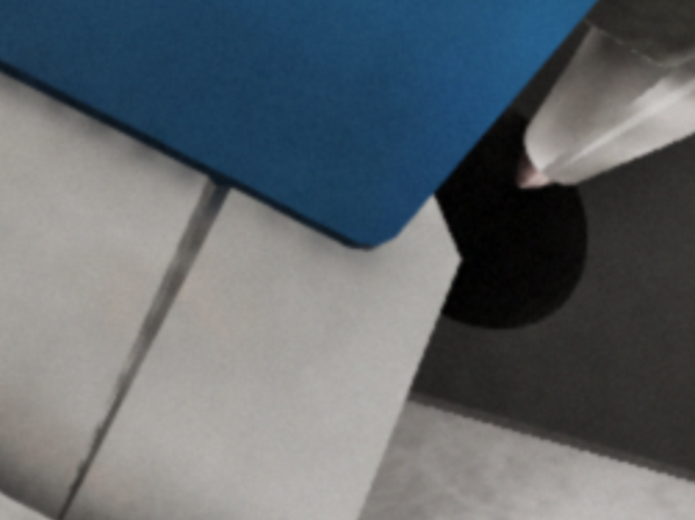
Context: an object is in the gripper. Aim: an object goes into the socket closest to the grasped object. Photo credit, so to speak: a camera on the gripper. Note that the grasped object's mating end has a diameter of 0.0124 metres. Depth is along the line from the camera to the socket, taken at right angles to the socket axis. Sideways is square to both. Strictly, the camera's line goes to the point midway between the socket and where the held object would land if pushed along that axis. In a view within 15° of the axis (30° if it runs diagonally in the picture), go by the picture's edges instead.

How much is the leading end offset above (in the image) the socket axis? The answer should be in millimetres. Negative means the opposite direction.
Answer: -0.7
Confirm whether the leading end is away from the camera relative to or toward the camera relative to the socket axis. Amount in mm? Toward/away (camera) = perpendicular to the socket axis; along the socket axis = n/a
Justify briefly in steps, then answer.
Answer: Leading end at [520, 181], socket at [470, 203]
Gap along the axis ≈ 7.2 mm
Pushed straight in, it lands at [445, 244]
Its miss has a component of 45.8 px toward the camera
Scale that way ≈ 15.66 px/mm
Offset = 45.8 / 15.66 = 2.9 mm
So: Toward, 2.9 mm
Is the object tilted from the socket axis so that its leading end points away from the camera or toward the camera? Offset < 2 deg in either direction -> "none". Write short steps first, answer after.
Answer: If it were straight, the object would be seen about 42° from end-on
It's seen about 45° from end-on
Its tail end leans 45 - 42 = 3° away from the camera, so its leading end points toward the camera
So: Toward
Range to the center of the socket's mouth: 10.9 cm
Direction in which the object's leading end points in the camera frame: [-0.44, 0.47, 0.77]
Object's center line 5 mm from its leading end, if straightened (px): [578, 132]
